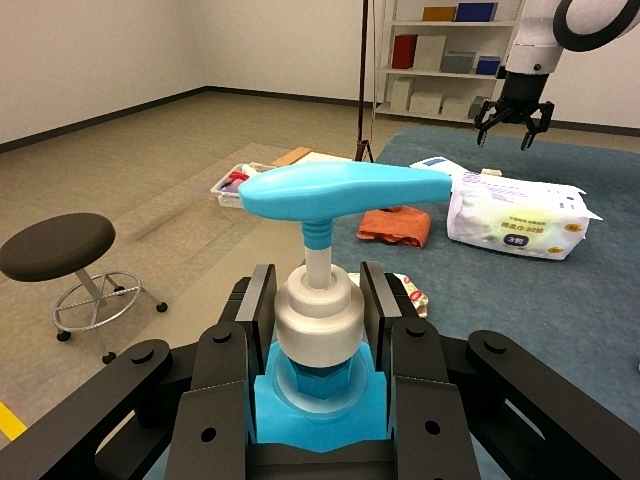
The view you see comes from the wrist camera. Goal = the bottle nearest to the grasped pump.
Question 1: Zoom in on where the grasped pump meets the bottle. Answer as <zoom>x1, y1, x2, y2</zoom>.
<zoom>180, 120, 540, 480</zoom>
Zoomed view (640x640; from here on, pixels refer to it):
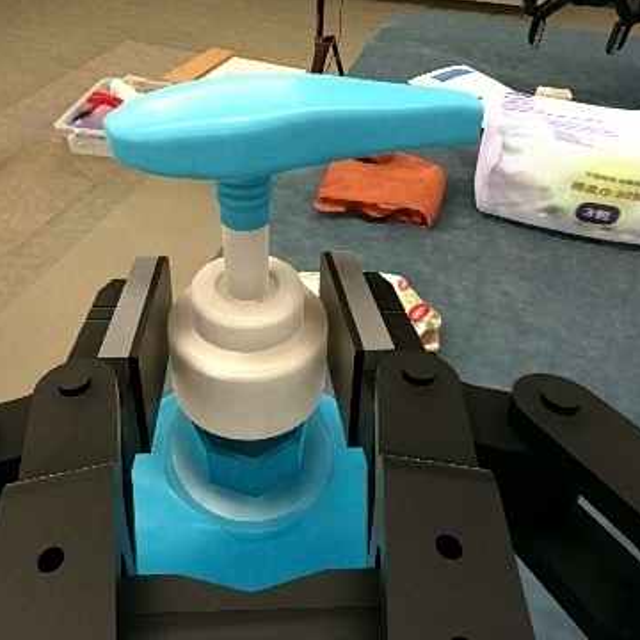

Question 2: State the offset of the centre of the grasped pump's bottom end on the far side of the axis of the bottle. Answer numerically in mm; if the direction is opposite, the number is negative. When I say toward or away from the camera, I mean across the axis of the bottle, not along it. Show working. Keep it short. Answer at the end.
Lower end at (248, 373), bottle at (248, 404)
Gap along the axis ≈ 9.0 mm
Pushed straight on, it lands at (249, 395)
Its miss has a component of 8.3 px farther from the camera
Scale that way ≈ 3.66 px/mm
Offset = 8.3 / 3.66 = 2.3 mm
Answer: 2.3

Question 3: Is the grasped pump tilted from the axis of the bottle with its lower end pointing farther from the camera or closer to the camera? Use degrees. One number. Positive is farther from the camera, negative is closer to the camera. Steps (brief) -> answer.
If it were straight, the grasped pump would be seen about 35° from end-on
It's seen about 42° from end-on
Its tail end leans 42 - 35 = 7° farther from the camera, so its lower end points closer to the camera
Answer: -7

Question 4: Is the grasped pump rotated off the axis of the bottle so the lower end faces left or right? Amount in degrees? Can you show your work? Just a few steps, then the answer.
Lower end at (248, 373)
50 mm back along its center line: (244, 186)
If it were straight, that would be at (244, 204)
The difference has a component of 0.2 px right
At about 5.49 px/mm, that's 0.2 / 5.49 = 0.0 mm
Its tail end leans asin(0.0 / 50) = 0° that way
Answer: 0 degrees

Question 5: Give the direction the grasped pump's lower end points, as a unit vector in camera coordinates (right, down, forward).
[0.02, 0.86, 0.51]

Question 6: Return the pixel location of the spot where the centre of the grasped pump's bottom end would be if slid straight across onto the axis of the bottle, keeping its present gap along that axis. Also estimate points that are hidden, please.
(247, 382)
